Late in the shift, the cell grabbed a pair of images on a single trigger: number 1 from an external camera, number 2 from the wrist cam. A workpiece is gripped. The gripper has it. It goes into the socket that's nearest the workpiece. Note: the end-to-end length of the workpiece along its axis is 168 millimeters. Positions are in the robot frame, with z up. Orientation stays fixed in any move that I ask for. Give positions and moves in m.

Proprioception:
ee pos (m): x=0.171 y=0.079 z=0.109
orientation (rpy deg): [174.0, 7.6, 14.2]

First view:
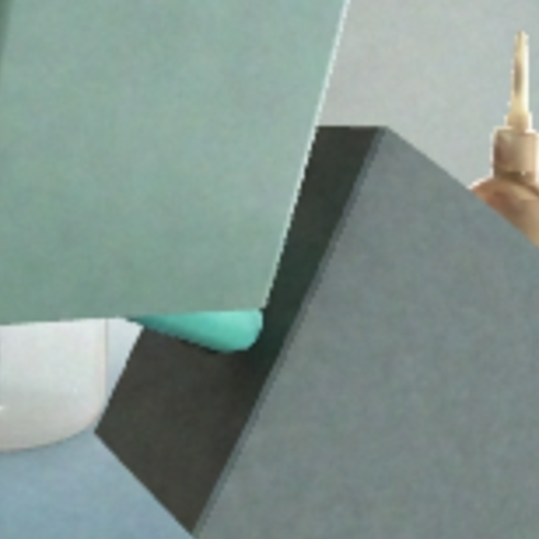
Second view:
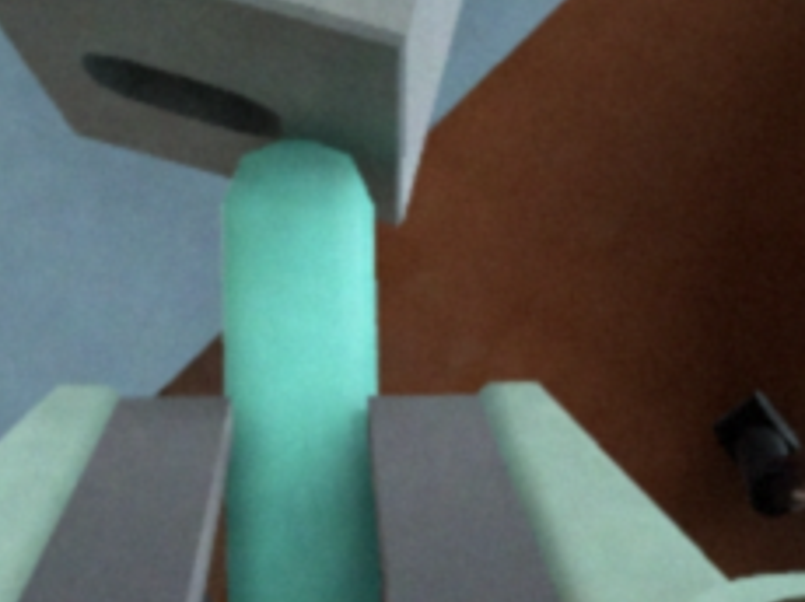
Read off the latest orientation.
[174.0, 7.6, 14.2]
